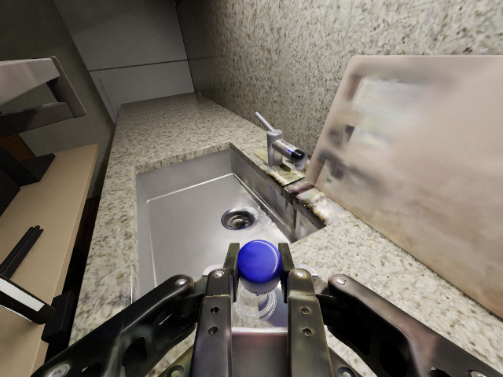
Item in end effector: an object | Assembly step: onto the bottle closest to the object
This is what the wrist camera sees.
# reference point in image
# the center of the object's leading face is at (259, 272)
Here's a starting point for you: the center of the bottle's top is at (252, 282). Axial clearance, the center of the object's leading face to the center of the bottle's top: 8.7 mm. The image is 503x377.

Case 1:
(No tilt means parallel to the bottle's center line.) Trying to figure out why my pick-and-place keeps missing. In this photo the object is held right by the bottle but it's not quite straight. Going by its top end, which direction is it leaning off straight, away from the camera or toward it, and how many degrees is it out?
Toward the camera, 10°
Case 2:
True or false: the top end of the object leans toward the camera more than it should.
True
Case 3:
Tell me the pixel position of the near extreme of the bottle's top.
(254, 299)
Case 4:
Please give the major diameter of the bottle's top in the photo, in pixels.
34
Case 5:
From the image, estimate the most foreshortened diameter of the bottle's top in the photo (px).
32
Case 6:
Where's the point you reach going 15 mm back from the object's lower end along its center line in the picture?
(259, 263)
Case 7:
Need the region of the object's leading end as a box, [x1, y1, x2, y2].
[239, 252, 280, 295]
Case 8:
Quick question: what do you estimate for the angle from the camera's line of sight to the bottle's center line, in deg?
29
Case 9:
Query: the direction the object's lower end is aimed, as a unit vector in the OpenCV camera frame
[0.07, 0.70, 0.71]
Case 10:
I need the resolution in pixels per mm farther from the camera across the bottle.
1.3
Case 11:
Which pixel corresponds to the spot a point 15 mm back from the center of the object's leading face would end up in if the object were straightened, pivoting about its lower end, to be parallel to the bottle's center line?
(258, 260)
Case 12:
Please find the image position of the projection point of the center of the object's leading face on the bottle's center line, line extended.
(251, 275)
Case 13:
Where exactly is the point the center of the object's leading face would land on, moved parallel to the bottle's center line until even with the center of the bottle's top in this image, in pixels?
(260, 278)
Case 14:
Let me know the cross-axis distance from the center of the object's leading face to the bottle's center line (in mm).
6.7
